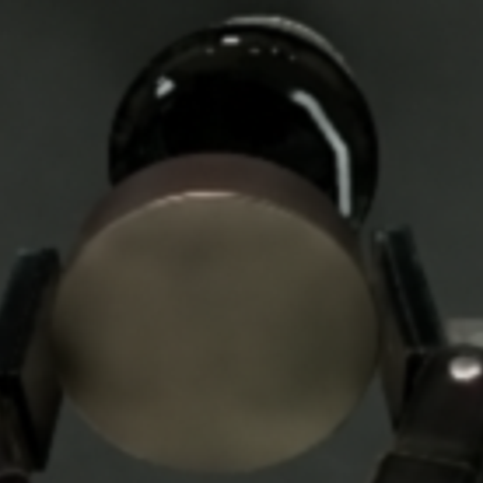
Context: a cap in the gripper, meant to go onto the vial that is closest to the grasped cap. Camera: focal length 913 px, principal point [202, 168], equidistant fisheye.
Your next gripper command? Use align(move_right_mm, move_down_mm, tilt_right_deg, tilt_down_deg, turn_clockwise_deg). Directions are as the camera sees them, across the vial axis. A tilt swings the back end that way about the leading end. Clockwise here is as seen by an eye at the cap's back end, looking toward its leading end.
align(0.9, -14.3, -4, -11, 0)
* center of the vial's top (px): [232, 186]
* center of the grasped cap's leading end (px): [216, 293]
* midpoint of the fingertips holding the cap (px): [216, 270]
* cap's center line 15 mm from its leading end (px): [214, 338]
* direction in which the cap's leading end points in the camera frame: [0.03, -0.37, 0.93]
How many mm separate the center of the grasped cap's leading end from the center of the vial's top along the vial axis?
Can't tell exactly when looking along the axis: roughly 11 to 30 mm. A look from the side would help.
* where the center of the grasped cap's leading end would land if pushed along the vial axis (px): [228, 254]
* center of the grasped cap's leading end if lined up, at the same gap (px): [221, 216]
